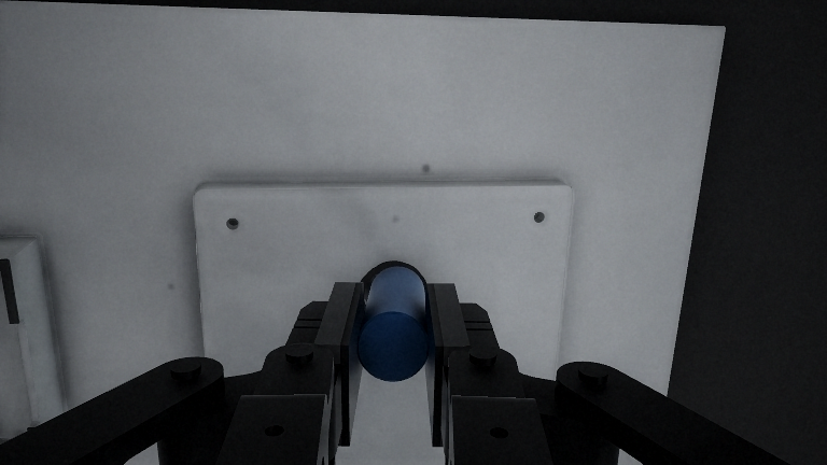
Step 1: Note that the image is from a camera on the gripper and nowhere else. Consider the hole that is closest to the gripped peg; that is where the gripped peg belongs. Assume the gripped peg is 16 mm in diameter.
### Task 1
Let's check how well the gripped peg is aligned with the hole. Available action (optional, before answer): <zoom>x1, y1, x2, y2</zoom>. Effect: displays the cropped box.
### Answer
<zoom>270, 200, 520, 450</zoom>
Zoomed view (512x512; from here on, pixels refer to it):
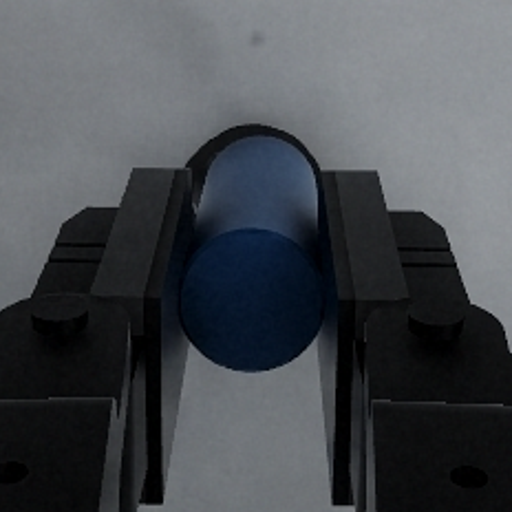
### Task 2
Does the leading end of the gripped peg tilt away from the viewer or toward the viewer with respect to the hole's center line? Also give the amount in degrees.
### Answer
Away, 11°
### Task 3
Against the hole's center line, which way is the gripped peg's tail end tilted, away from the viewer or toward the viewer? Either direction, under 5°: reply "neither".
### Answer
Toward
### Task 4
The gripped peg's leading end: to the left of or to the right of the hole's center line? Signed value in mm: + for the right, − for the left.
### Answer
1.7
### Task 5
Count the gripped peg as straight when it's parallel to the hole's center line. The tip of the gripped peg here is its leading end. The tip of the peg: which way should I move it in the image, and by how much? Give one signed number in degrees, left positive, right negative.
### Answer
6°
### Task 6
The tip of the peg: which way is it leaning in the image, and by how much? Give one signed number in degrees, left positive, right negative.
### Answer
-6°
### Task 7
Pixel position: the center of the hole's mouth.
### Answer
(250, 195)
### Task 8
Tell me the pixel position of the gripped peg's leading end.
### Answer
(260, 189)
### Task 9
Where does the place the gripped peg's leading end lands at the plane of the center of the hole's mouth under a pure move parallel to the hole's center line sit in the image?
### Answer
(255, 176)
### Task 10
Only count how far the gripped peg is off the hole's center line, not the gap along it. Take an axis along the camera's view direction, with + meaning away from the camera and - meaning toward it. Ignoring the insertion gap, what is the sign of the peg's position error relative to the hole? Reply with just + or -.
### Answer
-
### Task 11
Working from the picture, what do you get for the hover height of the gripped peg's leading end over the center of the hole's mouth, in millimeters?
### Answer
5.2 mm
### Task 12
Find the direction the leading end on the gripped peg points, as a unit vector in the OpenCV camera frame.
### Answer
[0.00, -0.15, 0.99]
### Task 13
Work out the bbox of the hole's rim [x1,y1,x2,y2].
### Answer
[192, 140, 307, 247]
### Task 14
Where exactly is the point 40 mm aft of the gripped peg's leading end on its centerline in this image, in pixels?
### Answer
(253, 274)
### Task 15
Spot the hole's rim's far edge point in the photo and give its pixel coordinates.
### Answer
(269, 244)
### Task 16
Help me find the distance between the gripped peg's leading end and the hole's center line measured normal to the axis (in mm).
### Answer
3.0 mm
